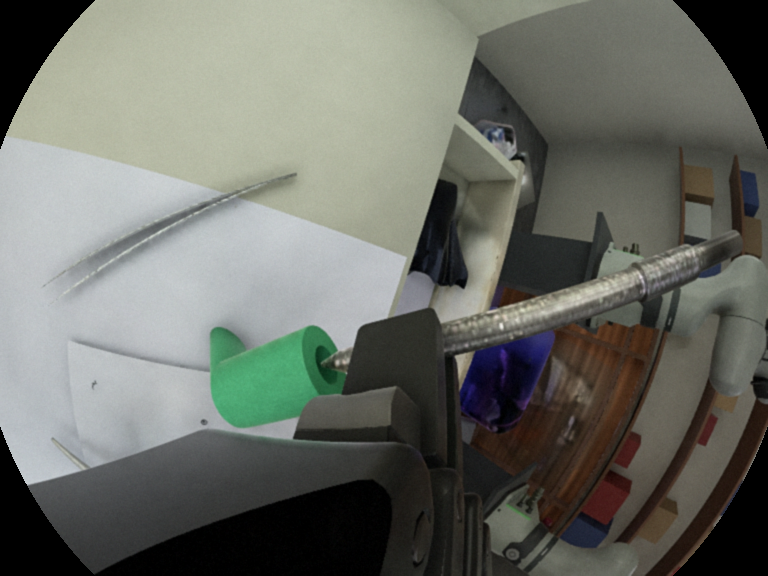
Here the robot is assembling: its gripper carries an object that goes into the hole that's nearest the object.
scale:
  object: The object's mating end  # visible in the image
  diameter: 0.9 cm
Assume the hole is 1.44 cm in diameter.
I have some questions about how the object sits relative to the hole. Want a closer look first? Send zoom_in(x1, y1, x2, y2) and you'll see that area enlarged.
zoom_in(270, 310, 370, 410)
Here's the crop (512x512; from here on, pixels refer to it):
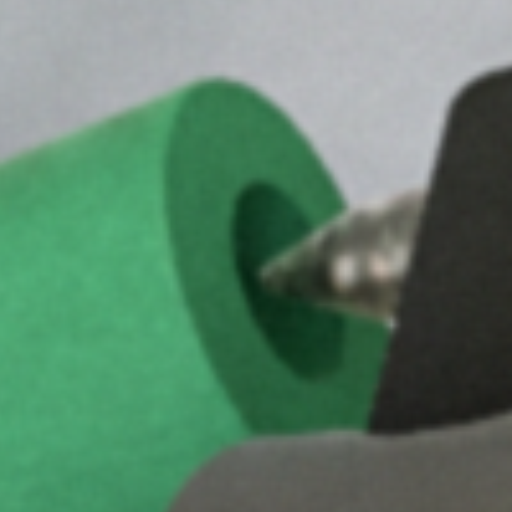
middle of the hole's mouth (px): [291, 281]
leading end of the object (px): [265, 280]
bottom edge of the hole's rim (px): [328, 381]
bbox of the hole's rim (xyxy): [232, 181, 345, 383]
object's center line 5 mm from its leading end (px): [333, 268]
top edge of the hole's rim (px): [255, 181]
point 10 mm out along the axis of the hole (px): [420, 235]
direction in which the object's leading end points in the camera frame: [-0.92, 0.26, 0.31]
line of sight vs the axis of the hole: 64.2 degrees
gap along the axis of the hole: 2.7 mm
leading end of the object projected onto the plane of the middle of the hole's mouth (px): [229, 292]
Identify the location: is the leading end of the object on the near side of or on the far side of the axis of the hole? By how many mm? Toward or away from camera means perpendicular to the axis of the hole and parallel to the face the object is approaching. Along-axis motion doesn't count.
near side, 8.9 mm
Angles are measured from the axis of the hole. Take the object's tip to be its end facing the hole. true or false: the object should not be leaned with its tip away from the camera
true
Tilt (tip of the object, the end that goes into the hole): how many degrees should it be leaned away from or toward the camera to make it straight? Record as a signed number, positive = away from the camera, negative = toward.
-7.4°
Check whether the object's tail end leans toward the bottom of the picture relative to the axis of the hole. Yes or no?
yes
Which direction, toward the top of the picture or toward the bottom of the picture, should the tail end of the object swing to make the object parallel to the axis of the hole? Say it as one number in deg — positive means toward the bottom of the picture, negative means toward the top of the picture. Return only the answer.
-8.0
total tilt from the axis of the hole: 10.9 degrees
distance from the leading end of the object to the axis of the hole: 9.0 mm
